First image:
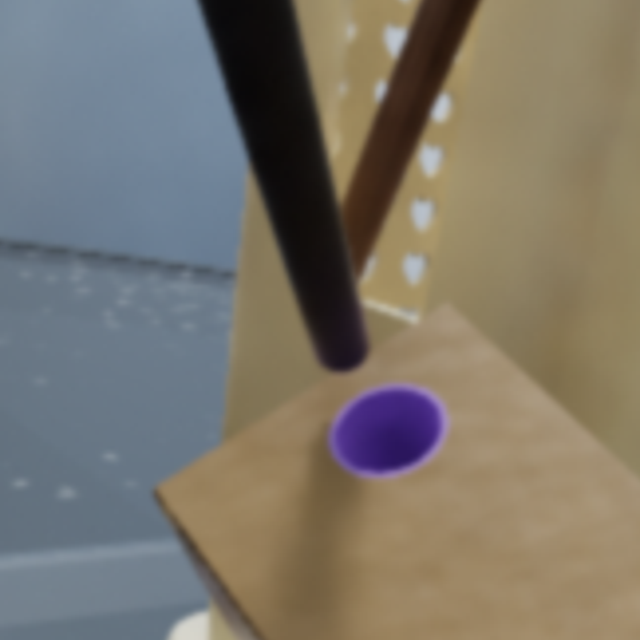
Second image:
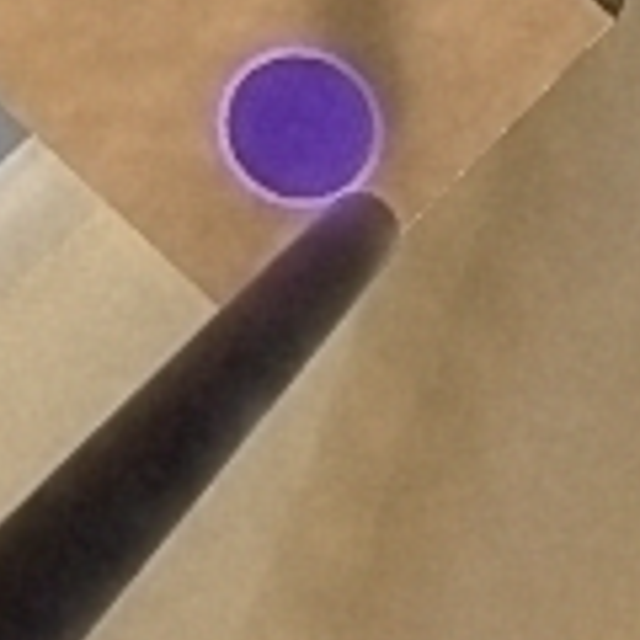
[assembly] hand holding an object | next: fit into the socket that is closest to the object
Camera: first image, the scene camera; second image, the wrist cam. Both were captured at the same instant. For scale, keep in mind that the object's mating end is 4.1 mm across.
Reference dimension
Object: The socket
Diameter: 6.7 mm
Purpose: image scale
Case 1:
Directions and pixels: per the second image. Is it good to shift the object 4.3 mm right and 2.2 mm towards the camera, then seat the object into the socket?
No. That move goes the wrong way. Tilt the object's rear end 7 deg right and 4 deg away from the camera, pivoting on its leading end. Move the object 4.3 mm left and 2.2 mm towards the camera. Then slide it straight in.
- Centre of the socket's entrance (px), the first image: (388, 429)
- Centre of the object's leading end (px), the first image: (344, 355)
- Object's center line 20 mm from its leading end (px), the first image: (281, 129)
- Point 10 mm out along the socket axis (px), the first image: (351, 317)
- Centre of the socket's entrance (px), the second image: (300, 127)
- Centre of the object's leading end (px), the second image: (364, 227)
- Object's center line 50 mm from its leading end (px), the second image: (67, 552)
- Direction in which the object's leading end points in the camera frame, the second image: [0.28, -0.03, 0.96]
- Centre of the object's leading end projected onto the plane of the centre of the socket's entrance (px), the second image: (372, 206)
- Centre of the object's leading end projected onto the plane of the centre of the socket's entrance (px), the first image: (354, 384)
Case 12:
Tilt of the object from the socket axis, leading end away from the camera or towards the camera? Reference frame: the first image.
Away
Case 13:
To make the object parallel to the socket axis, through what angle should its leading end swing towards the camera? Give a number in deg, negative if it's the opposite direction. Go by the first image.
+8
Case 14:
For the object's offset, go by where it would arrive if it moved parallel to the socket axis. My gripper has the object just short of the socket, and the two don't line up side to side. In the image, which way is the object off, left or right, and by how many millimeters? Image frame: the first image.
Left, 1.1 mm
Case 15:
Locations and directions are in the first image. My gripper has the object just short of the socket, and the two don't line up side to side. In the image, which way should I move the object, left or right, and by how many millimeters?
Right, 1.1 mm
